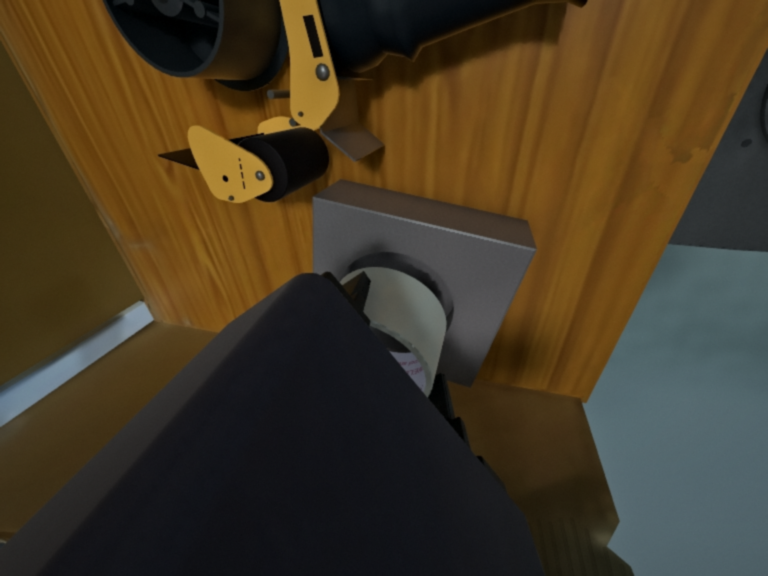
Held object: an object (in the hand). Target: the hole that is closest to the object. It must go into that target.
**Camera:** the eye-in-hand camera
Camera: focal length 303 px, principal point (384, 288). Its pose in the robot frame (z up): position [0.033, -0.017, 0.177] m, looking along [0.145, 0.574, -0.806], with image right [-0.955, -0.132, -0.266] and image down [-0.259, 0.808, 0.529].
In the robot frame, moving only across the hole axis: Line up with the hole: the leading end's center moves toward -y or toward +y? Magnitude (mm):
0.7 mm -y
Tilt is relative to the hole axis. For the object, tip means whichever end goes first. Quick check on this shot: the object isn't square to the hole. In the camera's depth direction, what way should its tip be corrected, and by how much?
Away from the camera, 5°
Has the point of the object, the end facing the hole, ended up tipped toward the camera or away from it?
Toward the camera
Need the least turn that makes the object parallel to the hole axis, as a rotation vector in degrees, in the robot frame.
[5, -2, 0]
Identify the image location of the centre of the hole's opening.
(393, 305)
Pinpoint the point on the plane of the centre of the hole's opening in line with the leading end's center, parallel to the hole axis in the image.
(391, 306)
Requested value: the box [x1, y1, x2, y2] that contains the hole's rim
[337, 252, 453, 350]
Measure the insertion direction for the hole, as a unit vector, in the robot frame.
[0.00, 0.00, -1.00]
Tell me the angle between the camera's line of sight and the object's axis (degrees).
46
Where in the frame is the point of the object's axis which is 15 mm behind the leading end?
(381, 330)
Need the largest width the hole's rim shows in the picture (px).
120
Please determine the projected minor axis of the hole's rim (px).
93
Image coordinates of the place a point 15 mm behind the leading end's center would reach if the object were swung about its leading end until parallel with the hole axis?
(382, 329)
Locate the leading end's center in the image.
(387, 315)
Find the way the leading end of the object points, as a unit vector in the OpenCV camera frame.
[0.32, -0.59, 0.74]
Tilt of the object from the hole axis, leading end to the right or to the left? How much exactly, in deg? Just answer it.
2° right
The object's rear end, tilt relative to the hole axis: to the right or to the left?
left
